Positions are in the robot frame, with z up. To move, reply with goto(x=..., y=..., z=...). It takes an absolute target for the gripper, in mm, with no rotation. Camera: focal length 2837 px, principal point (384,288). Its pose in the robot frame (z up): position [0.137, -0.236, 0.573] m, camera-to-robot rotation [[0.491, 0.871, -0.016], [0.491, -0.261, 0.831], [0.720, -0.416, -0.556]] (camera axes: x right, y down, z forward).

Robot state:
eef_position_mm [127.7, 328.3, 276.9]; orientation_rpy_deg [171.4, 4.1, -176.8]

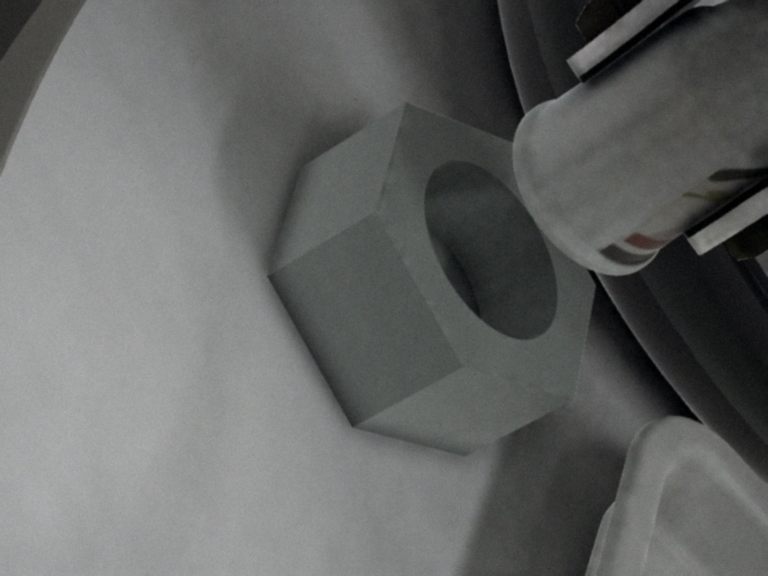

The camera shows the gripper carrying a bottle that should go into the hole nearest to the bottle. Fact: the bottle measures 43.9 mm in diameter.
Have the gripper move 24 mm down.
goto(x=127.7, y=328.3, z=252.9)
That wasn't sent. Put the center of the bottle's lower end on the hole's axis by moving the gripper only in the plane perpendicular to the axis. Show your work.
Now at [127.7, 328.3, 276.9]
Move by [1.3, -4.1, 0.0]
x: 127.7 + 1.3 = 129.0
y: 328.3 - 4.1 = 324.2
z: 276.9 + 0.0 = 276.9
Answer: goto(x=129.0, y=324.2, z=276.9)
